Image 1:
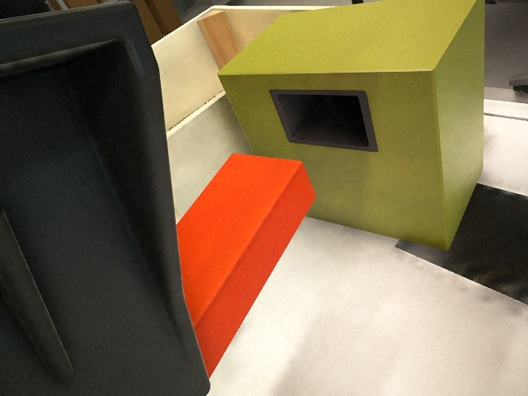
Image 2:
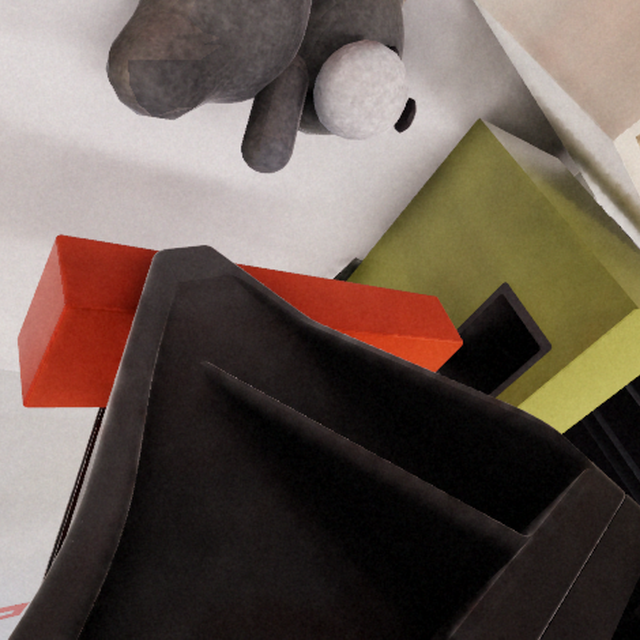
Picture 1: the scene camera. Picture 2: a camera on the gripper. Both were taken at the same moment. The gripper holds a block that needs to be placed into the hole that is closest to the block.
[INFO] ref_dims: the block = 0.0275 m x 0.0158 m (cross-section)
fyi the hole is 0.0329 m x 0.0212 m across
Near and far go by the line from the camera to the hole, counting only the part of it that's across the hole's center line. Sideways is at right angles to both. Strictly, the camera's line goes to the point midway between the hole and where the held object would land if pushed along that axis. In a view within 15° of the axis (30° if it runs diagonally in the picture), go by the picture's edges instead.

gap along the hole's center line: 30.8 mm

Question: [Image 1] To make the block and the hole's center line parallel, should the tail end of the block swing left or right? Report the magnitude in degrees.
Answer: left, 3 degrees

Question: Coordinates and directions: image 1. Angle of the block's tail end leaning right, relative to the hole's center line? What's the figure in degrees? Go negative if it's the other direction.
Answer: 3
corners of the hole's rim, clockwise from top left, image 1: x=276, y=94, x=358, y=95, x=369, y=147, x=293, y=139
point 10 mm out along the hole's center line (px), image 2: x=462, y=353
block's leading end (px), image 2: x=419, y=352
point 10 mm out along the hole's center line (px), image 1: x=308, y=137
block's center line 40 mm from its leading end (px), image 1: x=204, y=275
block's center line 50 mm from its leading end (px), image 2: x=251, y=339
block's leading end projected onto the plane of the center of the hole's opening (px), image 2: x=487, y=357
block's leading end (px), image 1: x=273, y=173
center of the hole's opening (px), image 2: x=483, y=355

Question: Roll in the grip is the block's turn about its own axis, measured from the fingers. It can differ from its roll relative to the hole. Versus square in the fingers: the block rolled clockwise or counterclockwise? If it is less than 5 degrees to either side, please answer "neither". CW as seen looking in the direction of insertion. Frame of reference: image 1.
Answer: clockwise
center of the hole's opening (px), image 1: x=321, y=120
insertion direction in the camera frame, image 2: [0.71, 0.09, 0.70]
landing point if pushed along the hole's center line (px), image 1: x=318, y=116
